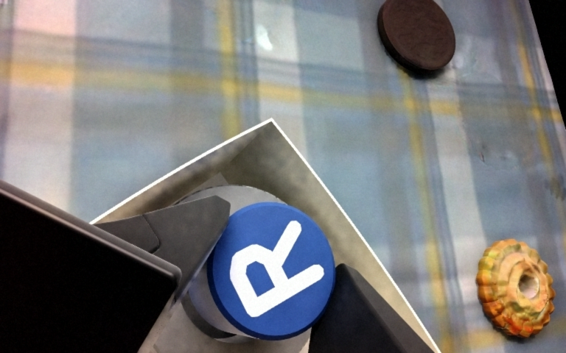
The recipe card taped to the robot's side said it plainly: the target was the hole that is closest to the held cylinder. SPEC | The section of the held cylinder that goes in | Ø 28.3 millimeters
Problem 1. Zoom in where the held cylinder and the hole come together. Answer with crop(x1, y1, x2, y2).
crop(130, 153, 330, 353)
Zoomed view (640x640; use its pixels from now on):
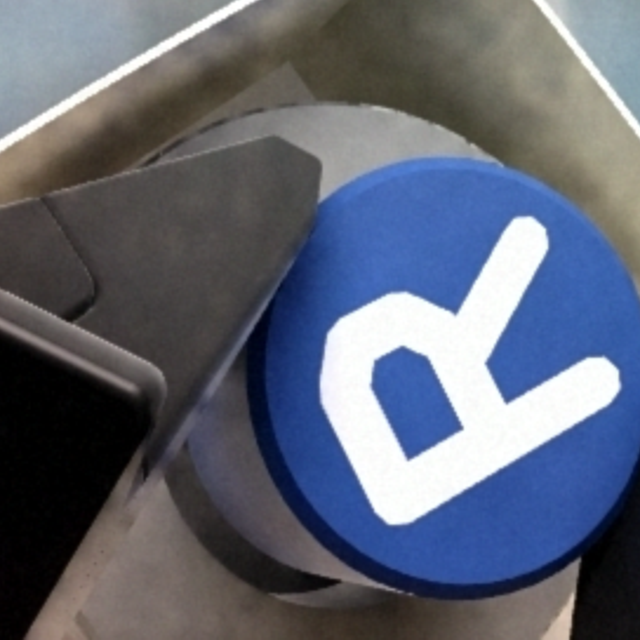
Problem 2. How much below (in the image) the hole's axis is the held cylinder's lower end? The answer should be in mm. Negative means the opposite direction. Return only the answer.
-0.5
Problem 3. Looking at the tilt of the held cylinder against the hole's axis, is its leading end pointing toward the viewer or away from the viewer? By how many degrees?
Away, 4 degrees
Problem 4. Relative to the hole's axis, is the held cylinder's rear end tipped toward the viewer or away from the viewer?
Toward
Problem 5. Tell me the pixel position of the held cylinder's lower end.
x=353, y=397
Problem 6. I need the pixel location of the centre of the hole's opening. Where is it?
x=345, y=404
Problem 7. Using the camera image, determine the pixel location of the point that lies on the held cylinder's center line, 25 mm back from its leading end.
x=443, y=375
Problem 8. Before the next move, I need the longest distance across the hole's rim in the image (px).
395 px
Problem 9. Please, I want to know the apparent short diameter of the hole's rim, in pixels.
367 px
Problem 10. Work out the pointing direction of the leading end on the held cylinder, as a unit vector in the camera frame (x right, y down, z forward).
[-0.33, 0.26, 0.91]
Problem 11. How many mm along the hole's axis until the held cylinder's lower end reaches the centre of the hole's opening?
2.7 mm
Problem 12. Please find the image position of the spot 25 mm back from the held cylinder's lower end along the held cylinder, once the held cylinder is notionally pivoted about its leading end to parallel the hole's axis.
x=466, y=376
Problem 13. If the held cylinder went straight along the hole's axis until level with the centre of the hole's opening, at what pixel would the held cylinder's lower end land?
x=343, y=398
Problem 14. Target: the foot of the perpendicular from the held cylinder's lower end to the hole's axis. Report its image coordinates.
x=355, y=402
